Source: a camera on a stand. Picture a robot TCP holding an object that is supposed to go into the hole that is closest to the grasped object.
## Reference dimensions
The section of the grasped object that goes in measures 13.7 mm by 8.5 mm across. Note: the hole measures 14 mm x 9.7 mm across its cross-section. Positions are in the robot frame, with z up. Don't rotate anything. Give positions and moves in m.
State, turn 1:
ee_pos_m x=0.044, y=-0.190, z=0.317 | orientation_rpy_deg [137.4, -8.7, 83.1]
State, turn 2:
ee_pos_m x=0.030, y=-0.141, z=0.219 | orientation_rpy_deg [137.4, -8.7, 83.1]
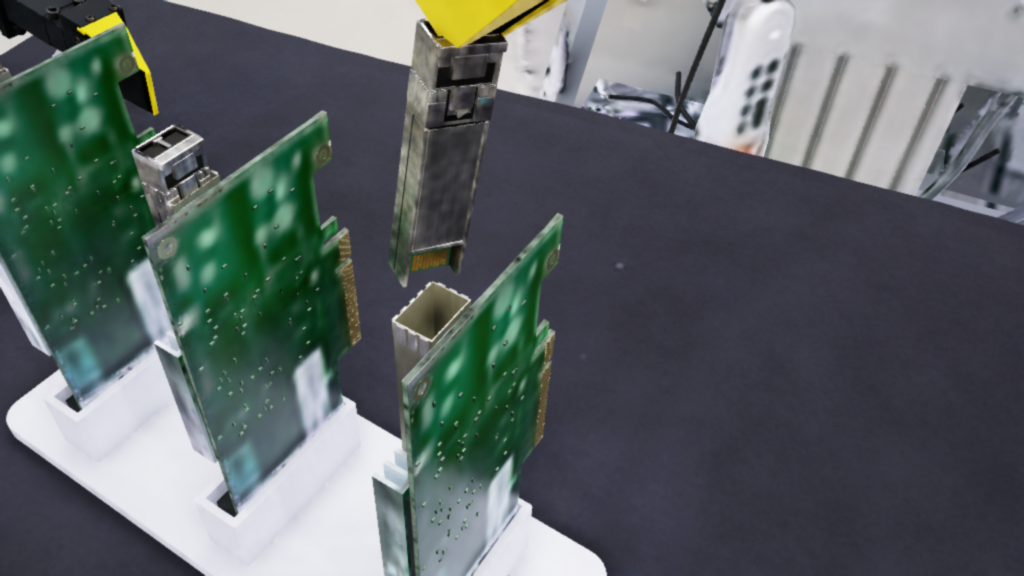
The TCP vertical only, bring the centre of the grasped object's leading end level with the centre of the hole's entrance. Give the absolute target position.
x=0.030, y=-0.141, z=0.214
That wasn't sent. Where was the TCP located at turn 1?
x=0.044, y=-0.190, z=0.317
